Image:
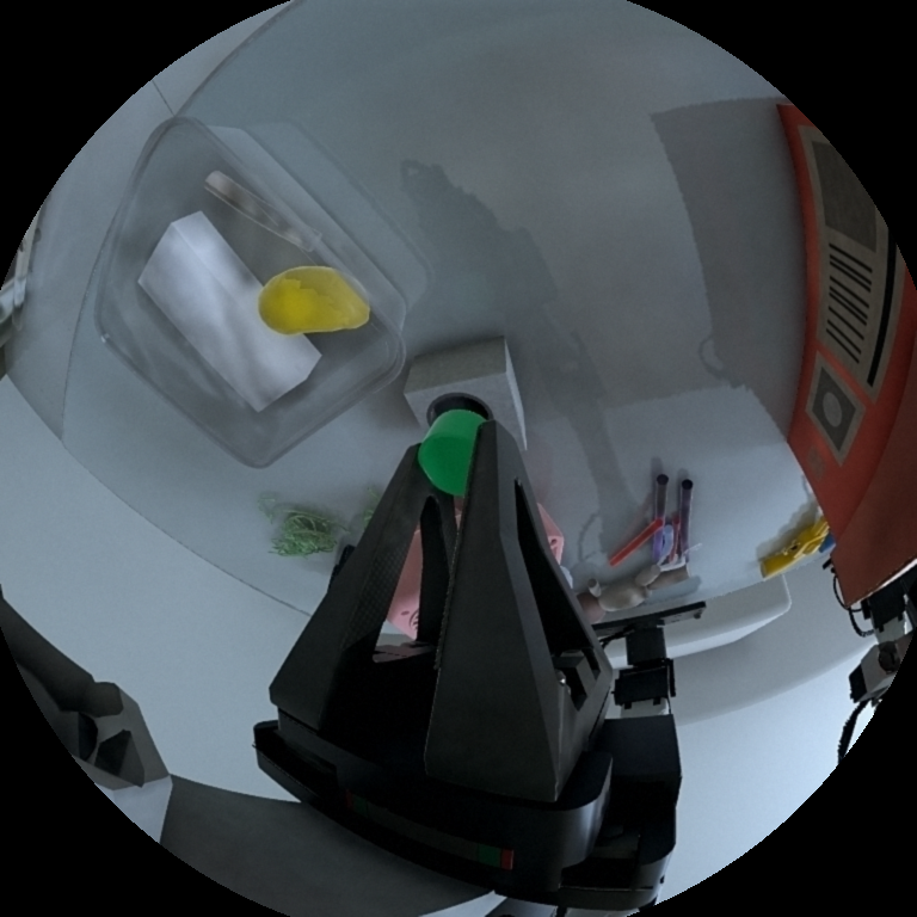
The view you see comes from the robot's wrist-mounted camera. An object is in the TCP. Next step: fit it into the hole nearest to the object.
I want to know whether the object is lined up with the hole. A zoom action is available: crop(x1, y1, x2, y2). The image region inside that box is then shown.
crop(320, 230, 610, 520)
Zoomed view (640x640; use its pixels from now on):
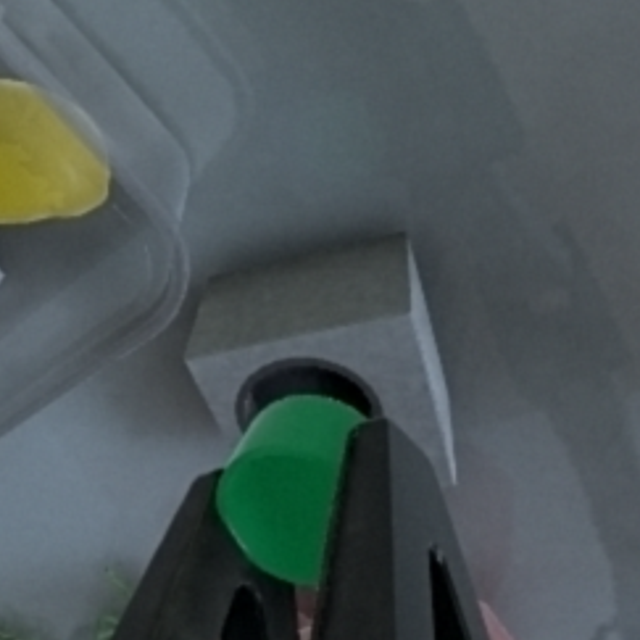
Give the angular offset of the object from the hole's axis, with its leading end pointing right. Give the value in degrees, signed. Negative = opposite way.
12
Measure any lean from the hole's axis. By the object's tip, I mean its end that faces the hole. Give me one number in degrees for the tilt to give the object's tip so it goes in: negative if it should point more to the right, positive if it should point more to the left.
+12°
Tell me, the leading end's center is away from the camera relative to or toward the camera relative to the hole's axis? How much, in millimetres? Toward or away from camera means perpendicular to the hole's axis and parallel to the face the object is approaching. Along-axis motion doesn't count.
toward, 17.6 mm
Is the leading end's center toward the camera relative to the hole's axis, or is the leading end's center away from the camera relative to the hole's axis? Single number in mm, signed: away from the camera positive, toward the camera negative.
-17.6
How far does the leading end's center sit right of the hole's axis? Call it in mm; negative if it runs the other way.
2.3
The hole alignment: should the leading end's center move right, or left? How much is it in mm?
left, 2.3 mm
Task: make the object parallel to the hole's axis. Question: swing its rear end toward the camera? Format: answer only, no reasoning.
no
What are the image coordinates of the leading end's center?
(319, 465)
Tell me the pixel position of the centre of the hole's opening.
(309, 418)
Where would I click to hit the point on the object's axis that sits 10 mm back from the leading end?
(299, 511)
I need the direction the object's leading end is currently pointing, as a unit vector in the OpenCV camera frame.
[0.26, -0.61, 0.75]
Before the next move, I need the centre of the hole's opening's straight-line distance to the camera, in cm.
13.1 cm
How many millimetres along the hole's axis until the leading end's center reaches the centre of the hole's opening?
27.8 mm
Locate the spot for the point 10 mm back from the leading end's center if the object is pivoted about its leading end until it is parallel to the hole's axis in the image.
(315, 523)
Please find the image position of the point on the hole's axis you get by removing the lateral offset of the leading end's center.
(296, 543)
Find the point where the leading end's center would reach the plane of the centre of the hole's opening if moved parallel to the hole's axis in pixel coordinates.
(330, 340)
